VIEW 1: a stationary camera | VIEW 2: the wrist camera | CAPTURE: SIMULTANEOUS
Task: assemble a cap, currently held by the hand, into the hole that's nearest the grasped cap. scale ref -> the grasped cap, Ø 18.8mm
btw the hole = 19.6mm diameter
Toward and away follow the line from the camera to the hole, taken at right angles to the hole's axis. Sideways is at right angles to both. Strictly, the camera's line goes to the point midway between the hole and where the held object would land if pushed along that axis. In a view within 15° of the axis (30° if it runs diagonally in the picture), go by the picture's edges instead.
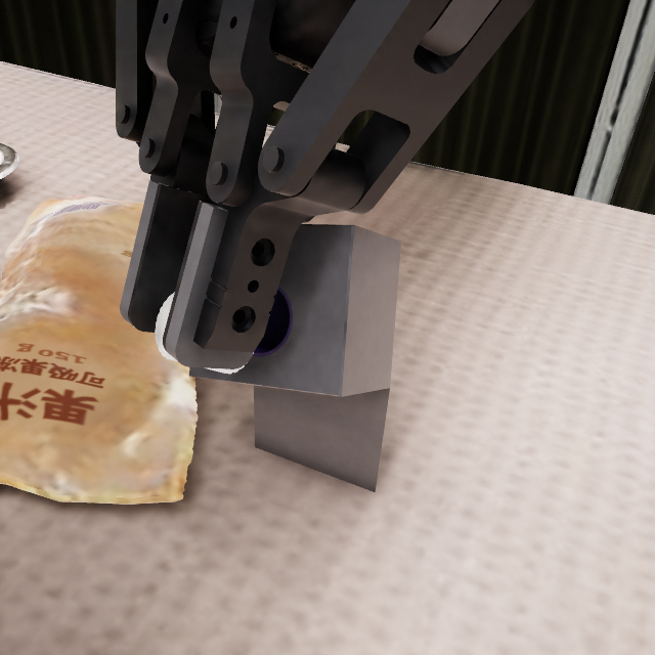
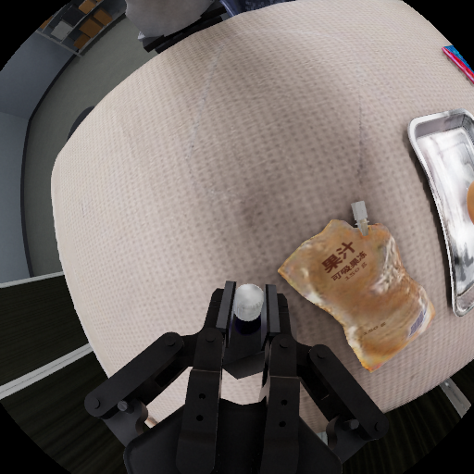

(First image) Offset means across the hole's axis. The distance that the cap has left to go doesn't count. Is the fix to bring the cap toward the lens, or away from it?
Toward the lens, 3 mm.
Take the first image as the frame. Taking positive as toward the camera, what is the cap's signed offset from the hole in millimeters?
-3 mm
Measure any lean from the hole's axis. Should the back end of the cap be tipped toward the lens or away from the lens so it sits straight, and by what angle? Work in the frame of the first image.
Toward the lens, 18.2°
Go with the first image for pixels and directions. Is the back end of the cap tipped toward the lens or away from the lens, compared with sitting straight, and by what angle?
Away from the lens, 18.2°
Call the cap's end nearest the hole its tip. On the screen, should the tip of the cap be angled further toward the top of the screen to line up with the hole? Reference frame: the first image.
Yes
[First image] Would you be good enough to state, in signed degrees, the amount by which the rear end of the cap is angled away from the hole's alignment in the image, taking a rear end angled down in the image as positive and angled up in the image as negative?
-12.8°
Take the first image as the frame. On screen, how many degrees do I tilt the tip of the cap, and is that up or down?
12.8°, up
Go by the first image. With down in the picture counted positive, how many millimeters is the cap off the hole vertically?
6 mm
